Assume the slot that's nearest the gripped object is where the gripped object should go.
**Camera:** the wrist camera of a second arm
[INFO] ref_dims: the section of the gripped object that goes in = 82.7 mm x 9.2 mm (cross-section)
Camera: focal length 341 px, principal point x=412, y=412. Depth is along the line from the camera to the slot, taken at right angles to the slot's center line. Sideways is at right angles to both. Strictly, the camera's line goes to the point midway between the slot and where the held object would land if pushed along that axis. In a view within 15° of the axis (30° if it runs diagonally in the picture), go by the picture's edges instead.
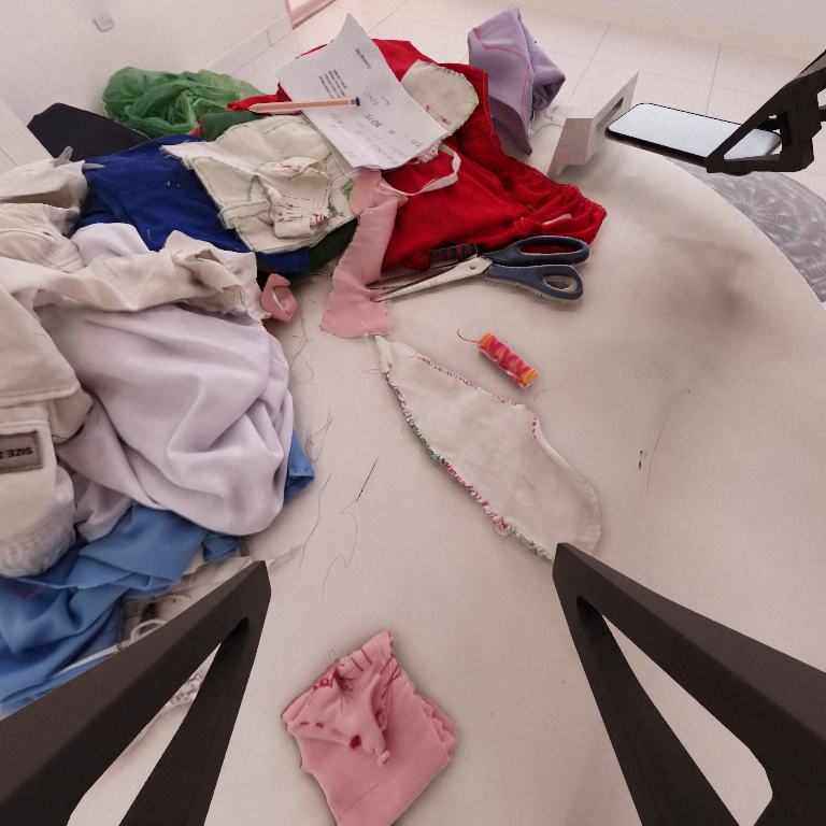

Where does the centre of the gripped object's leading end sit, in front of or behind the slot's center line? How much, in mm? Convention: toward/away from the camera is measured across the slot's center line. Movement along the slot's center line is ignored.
Can't tell exactly from this view: somewhere between 9.0 mm in front and 10.0 mm behind. I'd look again from closer, or from another side.

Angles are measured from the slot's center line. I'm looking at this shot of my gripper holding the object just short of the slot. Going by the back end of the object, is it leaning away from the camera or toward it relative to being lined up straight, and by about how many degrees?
Toward the camera, 8°

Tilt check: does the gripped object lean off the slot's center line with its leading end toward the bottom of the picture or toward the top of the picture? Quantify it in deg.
11 degrees up

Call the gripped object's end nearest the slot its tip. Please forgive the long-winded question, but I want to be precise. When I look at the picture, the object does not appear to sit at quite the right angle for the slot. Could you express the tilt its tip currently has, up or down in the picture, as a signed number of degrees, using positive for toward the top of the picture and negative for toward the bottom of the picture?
+11°
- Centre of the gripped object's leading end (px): x=619, y=118
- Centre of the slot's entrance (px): x=609, y=115
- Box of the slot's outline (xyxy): [593, 95, 623, 136]
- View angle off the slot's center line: 74 degrees
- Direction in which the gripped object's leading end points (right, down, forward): [-0.67, -0.61, 0.42]
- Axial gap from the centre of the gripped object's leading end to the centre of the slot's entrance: 11.5 mm
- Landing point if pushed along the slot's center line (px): x=609, y=118
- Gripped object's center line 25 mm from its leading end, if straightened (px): x=642, y=118
